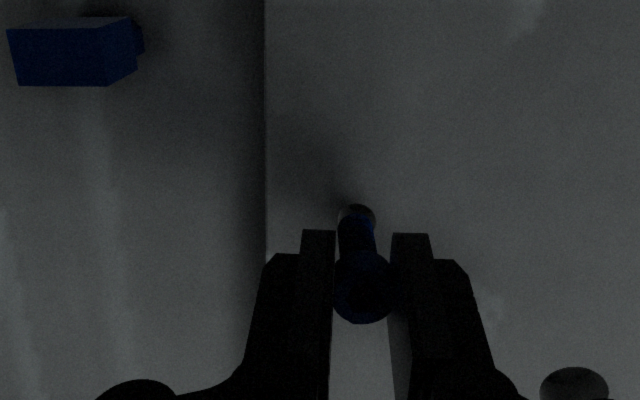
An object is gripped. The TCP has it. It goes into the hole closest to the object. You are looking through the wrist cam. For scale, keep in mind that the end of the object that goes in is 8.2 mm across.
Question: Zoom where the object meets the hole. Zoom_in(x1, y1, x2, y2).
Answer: zoom_in(270, 150, 420, 300)
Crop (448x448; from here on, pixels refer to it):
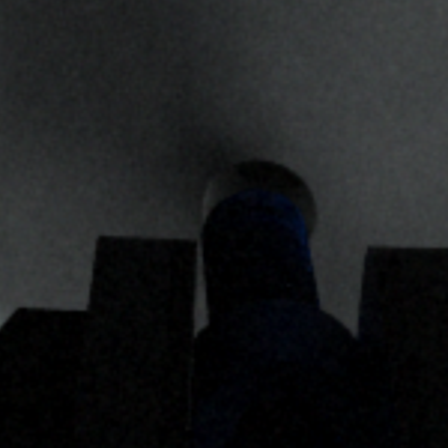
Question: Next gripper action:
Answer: Tilt the object's tail end 10° left, pivoting on its leading end. Then slide it straight in.
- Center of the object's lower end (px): [253, 233]
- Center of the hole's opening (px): [259, 212]
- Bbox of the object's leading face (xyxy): [200, 186, 306, 279]
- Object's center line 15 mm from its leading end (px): [267, 335]
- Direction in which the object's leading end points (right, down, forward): [-0.02, -0.45, 0.89]
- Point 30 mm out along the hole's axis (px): [212, 410]
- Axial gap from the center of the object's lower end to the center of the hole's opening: 4.7 mm
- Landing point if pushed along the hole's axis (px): [259, 208]
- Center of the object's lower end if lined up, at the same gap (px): [252, 238]
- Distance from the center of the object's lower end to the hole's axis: 0.4 mm
